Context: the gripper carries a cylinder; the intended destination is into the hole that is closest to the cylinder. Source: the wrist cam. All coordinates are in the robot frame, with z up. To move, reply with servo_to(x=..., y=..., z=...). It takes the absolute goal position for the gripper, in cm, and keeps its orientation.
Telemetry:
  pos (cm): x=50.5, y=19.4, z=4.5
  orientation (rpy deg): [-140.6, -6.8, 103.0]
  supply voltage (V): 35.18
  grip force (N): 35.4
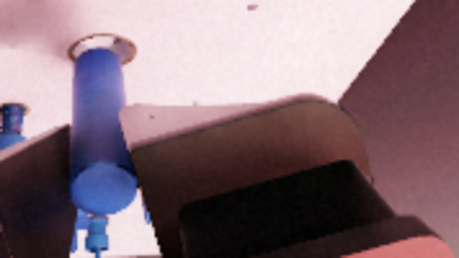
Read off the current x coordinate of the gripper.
50.5 cm

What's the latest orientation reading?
[-140.6, -6.8, 103.0]
